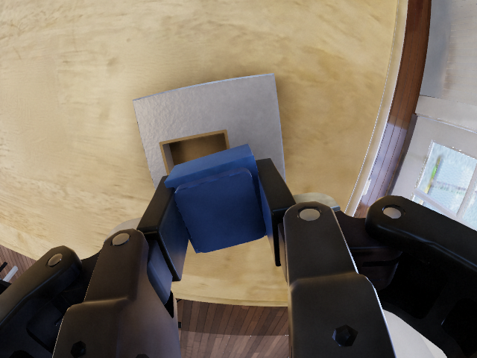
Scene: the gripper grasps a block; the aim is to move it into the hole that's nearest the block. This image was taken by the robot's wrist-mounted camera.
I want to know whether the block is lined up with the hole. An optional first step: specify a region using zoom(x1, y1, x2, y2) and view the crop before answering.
zoom(140, 80, 330, 270)
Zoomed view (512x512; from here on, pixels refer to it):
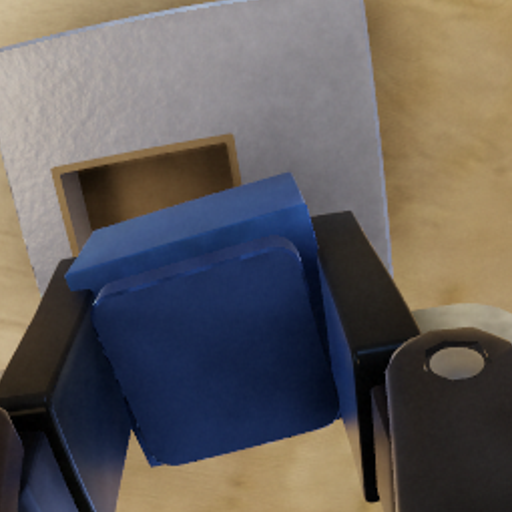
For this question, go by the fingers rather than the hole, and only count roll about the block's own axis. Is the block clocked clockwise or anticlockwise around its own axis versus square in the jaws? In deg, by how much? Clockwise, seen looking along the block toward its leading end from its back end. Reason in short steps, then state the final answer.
Across its leading end, its midline runs from [127, 320] to [317, 265]
Square in the fingers, that would run from [124, 309] to [319, 276]
So it's rolled about 7° anticlockwise
Final answer: anticlockwise, 7°
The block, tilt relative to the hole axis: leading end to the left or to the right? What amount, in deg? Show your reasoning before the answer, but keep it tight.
Leading end at [220, 293]
20 mm back along its center line: [219, 353]
If it were straight, that would be at [223, 355]
The difference has a component of 3.4 px to the left
At about 7.69 px/mm, that's 3.4 / 7.69 = 0.4 mm
Its back end leans asin(0.4 / 20) = 1° that way, so its leading end points to the right
Final answer: right, 1°
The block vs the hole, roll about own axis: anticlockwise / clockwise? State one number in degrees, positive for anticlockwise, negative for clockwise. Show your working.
Across its leading end, its midline runs from [127, 320] to [317, 265]
Matched to the hole, that would run from [124, 309] to [319, 277]
So it's rolled about 7° anticlockwise
Final answer: 7
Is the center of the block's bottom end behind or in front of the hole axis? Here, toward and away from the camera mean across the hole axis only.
in front
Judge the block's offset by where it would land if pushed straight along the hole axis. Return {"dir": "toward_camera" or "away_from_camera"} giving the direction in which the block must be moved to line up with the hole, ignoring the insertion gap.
{"dir": "away_from_camera"}
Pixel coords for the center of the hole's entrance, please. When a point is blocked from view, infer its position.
[158, 238]
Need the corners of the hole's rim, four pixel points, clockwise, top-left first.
[59, 174], [226, 142], [253, 299], [99, 325]
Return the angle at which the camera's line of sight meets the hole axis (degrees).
19°
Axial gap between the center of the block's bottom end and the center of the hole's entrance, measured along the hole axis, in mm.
28.4 mm
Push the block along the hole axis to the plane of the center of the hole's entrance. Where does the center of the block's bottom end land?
[218, 236]
